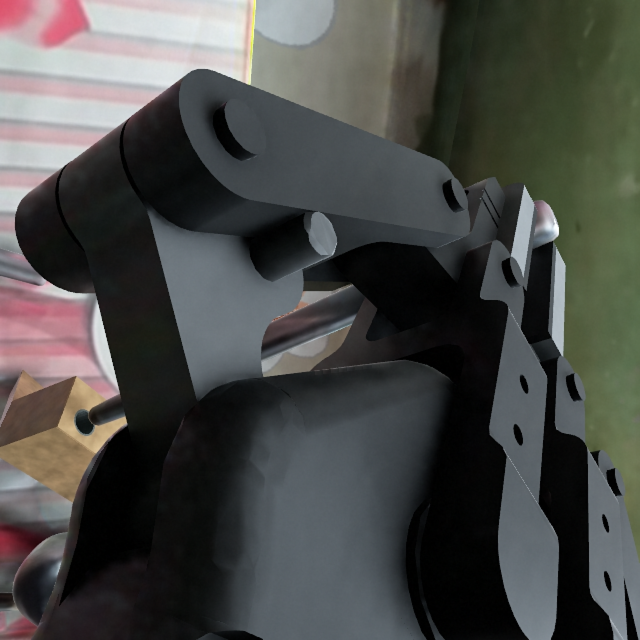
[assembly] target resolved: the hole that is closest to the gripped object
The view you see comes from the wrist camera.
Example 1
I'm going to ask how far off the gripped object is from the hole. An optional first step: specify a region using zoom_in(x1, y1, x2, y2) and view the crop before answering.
zoom_in(60, 370, 160, 470)
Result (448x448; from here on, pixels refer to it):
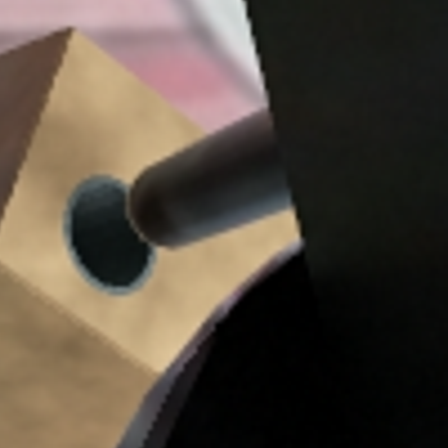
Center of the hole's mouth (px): x=111, y=235
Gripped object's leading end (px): x=155, y=211
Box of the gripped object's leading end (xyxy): [118, 168, 192, 254]
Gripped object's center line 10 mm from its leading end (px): x=244, y=172
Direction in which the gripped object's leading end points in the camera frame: [-0.81, 0.35, 0.47]
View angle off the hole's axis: 47 deg
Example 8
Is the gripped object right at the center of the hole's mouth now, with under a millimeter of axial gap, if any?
No
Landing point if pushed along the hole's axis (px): x=100, y=231
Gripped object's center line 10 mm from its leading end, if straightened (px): x=257, y=175
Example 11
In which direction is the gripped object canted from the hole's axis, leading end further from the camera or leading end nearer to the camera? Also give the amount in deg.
6 deg further
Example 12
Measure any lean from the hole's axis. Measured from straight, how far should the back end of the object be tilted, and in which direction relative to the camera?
6°, away from the camera
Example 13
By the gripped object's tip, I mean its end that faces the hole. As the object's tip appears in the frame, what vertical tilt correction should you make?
Tip tilted up
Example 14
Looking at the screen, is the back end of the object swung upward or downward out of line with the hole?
upward
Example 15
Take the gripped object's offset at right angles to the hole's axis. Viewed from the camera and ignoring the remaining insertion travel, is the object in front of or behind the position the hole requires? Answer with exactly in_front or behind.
in_front
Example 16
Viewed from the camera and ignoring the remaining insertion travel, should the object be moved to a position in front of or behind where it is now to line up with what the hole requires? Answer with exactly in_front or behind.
behind
